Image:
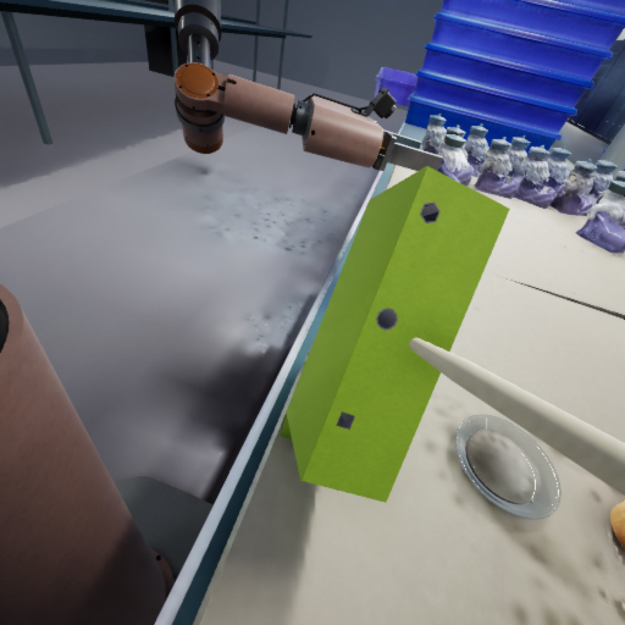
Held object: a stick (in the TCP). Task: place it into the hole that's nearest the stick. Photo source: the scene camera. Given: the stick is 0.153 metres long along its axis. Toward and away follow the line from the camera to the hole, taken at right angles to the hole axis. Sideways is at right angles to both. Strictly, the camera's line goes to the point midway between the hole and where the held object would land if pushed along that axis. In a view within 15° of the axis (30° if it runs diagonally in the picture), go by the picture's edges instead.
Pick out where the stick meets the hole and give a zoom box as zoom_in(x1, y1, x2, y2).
zoom_in(320, 280, 470, 430)
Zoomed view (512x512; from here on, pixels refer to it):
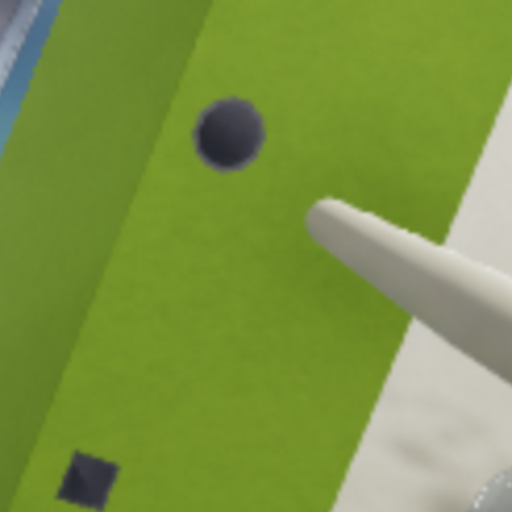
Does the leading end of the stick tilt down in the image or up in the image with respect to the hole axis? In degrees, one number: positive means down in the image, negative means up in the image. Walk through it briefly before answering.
Leading end at (324, 218)
10 mm back along its center line: (399, 263)
If it were straight, that would be at (399, 254)
The difference has a component of 8.2 px down in the image
At about 15.94 px/mm, that's 8.2 / 15.94 = 0.5 mm
Its back end leans asin(0.5 / 10) = 3° that way, so its leading end points up in the image
Final answer: -3
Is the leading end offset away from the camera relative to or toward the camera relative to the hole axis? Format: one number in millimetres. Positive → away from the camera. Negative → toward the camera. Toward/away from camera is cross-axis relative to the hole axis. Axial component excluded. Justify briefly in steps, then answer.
Leading end at (324, 218), hole at (229, 135)
Gap along the axis ≈ 17.6 mm
Pushed straight in, it lands at (228, 172)
Its miss has a component of 14.8 px away from the camera
Scale that way ≈ 10.78 px/mm
Offset = 14.8 / 10.78 = 1.4 mm
Final answer: 1.4
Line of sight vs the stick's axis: 32°
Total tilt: 3°
